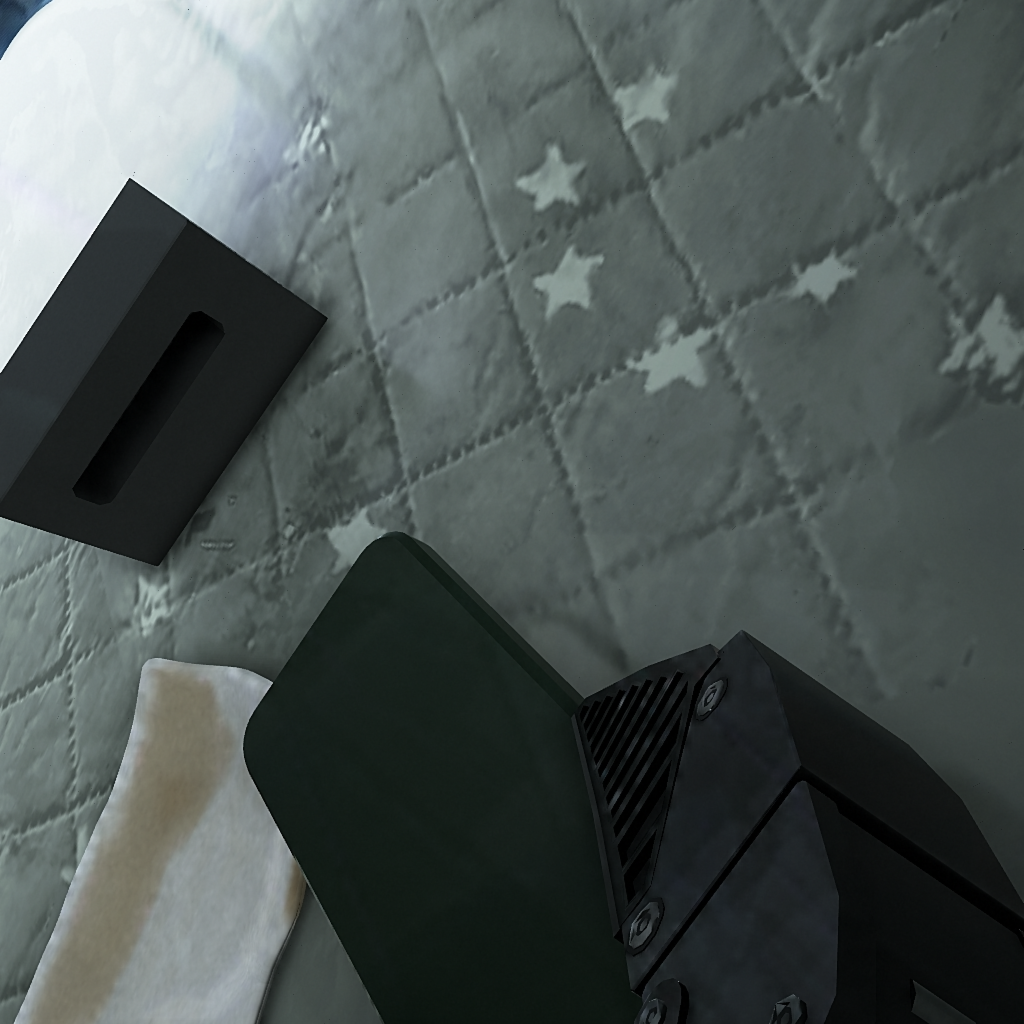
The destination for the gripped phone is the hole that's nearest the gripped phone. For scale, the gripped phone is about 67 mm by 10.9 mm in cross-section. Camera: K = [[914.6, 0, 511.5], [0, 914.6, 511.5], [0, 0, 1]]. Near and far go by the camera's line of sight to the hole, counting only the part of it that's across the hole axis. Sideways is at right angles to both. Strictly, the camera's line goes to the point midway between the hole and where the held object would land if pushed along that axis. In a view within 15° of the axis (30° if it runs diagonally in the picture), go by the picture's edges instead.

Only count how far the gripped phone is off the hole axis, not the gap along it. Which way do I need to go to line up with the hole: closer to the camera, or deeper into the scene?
Closer to the camera.
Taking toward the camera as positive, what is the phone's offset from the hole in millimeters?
-2.1 mm
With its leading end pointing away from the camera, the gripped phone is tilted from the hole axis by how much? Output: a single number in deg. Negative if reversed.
7
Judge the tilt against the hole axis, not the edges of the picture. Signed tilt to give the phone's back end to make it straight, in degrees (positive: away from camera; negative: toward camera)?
+7°
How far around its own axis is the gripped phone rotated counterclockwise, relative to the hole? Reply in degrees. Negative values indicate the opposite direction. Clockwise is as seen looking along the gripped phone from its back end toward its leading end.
1
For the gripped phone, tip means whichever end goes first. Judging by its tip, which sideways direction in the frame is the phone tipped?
Right
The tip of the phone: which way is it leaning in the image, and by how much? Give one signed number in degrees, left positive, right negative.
-3°
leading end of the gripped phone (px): [320, 634]
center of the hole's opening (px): [149, 410]
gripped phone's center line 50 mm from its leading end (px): [420, 770]
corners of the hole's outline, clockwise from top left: [194, 306], [229, 328], [107, 508], [68, 494]
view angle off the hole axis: 33 degrees
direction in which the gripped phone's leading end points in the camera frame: [-0.55, -0.45, 0.70]
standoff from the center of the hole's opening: 113.5 mm
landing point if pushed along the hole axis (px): [138, 426]
